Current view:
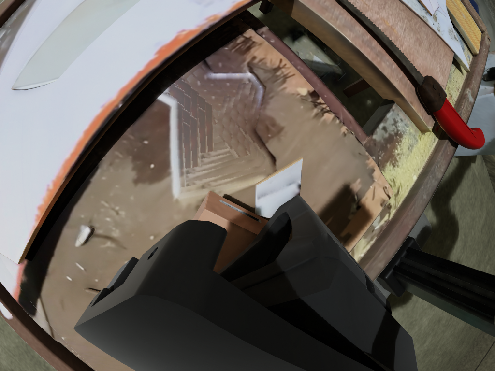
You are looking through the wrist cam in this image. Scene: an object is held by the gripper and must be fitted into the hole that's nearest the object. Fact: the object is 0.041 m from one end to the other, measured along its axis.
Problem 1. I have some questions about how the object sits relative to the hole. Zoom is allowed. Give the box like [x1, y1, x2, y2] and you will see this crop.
[180, 110, 320, 250]
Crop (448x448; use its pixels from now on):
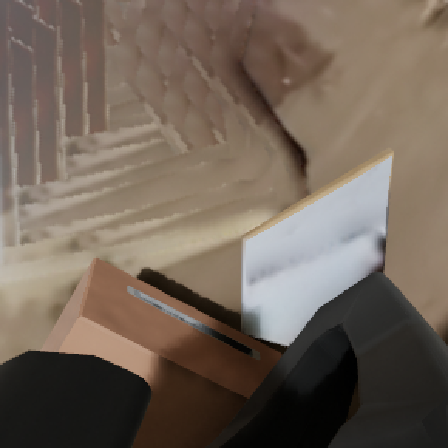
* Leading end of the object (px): (256, 340)
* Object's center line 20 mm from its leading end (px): (318, 250)
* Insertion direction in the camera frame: [-0.52, 0.80, 0.31]
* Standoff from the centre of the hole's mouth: 6.2 mm
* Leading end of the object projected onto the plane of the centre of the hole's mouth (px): (238, 366)
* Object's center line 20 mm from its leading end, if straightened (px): (319, 251)
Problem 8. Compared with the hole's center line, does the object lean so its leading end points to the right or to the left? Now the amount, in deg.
0°
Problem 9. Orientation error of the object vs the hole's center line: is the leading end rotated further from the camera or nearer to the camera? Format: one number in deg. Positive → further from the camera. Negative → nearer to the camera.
-1
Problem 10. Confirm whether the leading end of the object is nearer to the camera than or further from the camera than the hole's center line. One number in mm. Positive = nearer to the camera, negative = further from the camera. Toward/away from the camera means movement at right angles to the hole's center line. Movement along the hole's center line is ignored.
4.7
